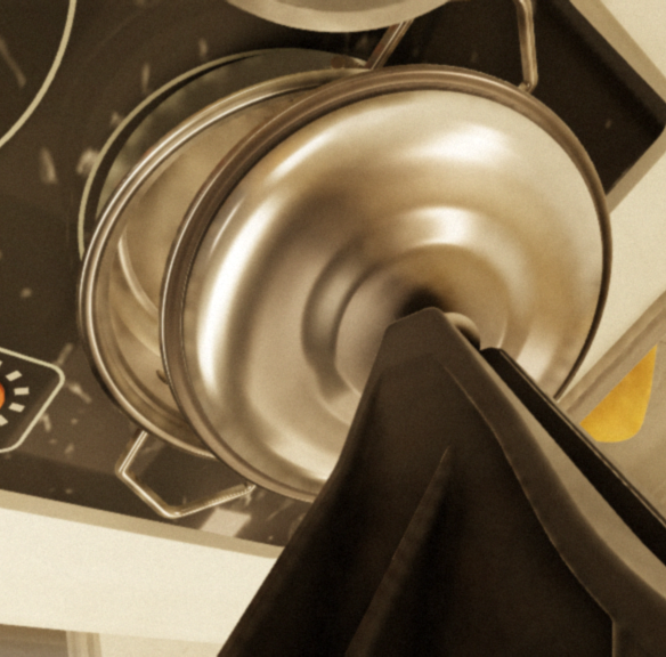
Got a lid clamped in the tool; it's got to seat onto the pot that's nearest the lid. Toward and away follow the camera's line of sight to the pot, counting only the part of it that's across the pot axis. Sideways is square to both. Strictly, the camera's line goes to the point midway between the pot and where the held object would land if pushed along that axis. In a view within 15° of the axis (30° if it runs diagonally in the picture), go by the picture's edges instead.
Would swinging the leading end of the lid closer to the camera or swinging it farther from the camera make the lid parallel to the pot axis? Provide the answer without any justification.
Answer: closer
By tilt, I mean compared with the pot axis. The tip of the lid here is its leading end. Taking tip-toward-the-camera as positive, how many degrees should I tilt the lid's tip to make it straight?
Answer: 10 degrees
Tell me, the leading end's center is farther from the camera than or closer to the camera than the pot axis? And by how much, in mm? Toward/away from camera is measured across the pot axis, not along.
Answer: closer, 6.1 mm
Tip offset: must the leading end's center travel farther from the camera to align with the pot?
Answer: yes
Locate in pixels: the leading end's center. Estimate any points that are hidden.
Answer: (408, 308)
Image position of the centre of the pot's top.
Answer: (331, 298)
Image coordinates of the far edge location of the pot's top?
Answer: (413, 424)
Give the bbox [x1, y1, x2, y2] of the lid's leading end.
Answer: [159, 63, 608, 502]
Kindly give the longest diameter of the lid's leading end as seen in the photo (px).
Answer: 480 px
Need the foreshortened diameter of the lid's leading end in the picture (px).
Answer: 405 px
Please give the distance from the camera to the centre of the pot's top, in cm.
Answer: 17.6 cm
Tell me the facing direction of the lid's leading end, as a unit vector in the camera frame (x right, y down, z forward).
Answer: [-0.41, -0.44, 0.80]
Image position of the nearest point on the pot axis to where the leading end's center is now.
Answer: (365, 360)
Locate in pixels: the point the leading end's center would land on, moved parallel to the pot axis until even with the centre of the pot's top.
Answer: (369, 249)
